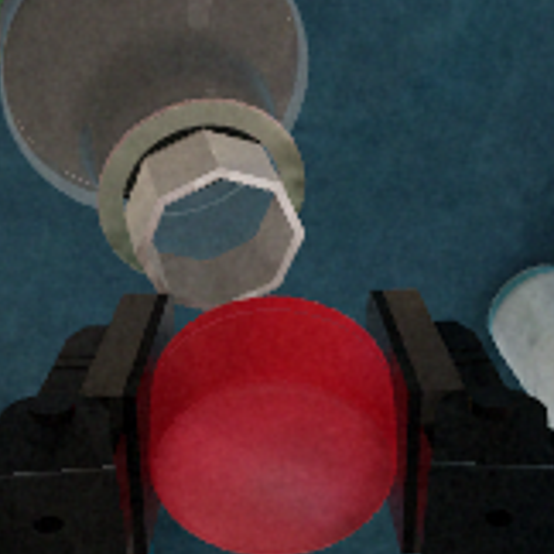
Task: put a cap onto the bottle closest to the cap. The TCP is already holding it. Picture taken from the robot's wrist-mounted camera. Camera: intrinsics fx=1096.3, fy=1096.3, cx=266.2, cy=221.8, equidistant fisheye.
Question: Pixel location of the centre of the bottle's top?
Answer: (221, 243)

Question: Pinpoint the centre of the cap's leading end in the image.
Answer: (271, 395)

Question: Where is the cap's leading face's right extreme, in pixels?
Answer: (388, 365)

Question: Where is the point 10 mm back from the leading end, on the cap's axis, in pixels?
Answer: (272, 446)

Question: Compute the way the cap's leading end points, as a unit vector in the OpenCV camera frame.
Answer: [-0.01, -0.48, 0.88]

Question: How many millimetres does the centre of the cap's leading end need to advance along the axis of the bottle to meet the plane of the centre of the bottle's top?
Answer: 29 mm

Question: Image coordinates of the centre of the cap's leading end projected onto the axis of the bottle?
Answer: (269, 367)

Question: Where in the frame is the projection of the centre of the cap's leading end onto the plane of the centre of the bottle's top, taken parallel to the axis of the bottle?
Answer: (223, 270)

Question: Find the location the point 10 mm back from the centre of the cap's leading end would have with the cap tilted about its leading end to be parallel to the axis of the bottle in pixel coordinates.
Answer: (292, 448)

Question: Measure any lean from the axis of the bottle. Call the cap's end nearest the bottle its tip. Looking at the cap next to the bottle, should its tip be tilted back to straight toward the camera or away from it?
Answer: Its tip should be tilted back toward the camera.

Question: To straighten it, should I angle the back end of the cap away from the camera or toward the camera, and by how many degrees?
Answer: Away from the camera, 7.2 degrees

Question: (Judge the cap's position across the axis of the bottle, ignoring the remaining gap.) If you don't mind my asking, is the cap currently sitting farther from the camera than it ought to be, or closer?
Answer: farther

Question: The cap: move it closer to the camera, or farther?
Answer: Closer

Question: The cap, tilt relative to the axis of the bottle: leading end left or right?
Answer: Right

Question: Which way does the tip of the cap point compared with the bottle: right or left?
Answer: Right

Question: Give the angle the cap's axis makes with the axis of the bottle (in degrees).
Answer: 13.9
